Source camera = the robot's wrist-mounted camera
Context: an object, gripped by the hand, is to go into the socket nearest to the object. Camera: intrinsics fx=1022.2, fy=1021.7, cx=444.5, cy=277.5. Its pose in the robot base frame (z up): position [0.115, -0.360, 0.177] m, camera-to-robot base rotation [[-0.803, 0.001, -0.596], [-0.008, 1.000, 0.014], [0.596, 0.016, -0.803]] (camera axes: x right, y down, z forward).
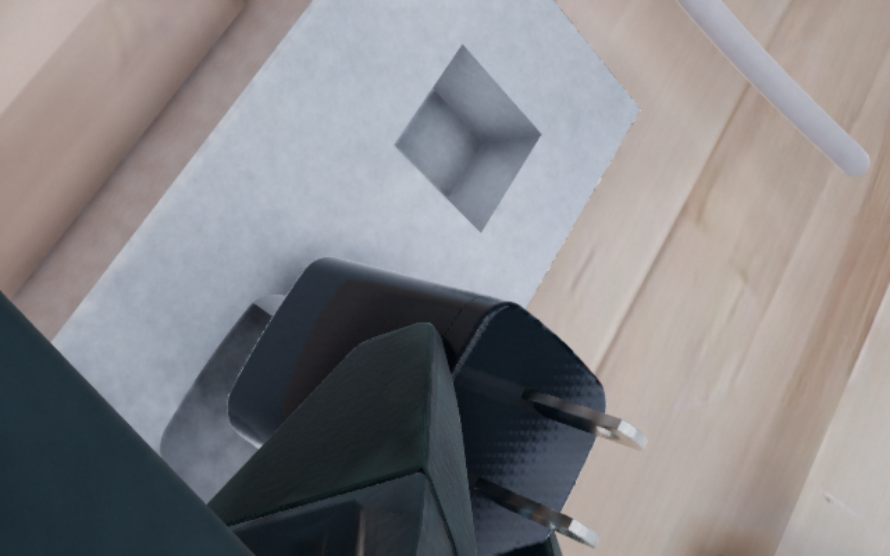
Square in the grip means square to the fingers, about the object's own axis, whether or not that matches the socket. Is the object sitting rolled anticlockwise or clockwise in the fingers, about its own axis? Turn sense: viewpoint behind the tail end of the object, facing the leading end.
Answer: anticlockwise

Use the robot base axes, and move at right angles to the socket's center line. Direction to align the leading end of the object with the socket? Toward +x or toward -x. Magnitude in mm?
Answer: 5 mm +x

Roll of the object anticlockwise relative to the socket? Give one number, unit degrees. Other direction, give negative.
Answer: +4.9

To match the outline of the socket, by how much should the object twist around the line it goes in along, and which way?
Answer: Clockwise, 4.9°.

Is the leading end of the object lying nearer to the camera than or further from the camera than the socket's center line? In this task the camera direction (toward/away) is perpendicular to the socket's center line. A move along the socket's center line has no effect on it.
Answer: further

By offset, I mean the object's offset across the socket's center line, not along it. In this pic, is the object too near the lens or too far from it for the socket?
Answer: Too far

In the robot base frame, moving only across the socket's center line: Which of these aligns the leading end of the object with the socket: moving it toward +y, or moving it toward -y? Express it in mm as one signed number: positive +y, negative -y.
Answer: +8

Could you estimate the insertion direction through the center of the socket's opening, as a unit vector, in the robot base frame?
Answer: [0.00, 0.00, -1.00]

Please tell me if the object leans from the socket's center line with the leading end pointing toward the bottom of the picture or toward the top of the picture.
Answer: up

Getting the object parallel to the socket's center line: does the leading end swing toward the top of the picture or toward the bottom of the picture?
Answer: down

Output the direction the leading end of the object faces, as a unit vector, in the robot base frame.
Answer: [0.11, -0.15, -0.98]

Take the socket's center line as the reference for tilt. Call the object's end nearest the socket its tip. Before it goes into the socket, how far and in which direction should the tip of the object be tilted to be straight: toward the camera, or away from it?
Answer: 8.6° away from the camera
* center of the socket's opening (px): (287, 425)
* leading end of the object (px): (333, 375)
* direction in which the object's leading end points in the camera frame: [-0.67, -0.17, 0.72]
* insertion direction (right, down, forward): [-0.60, -0.02, 0.80]
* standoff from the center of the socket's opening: 6 mm
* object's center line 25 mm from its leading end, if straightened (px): (428, 392)
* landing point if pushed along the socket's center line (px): (314, 371)
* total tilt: 10.9°
